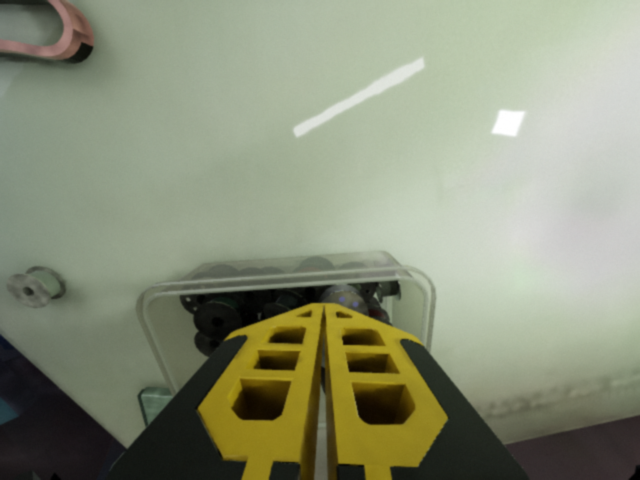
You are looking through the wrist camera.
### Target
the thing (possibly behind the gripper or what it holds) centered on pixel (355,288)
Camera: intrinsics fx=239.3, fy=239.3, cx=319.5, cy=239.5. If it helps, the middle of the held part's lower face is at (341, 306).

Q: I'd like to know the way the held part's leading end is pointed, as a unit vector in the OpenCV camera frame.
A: [0.00, -0.14, 0.99]
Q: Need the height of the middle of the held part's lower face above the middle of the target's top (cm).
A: 1.36 cm
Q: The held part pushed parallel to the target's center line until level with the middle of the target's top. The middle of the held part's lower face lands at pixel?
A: (339, 289)
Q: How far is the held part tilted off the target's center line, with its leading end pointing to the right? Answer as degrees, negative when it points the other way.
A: -3
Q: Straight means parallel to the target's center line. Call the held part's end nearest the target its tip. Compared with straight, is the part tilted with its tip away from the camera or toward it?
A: It's tilted with its tip away from the camera.
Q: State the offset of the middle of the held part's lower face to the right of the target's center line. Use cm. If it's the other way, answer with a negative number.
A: -0.79
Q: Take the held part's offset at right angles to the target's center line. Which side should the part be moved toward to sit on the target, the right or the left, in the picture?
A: right
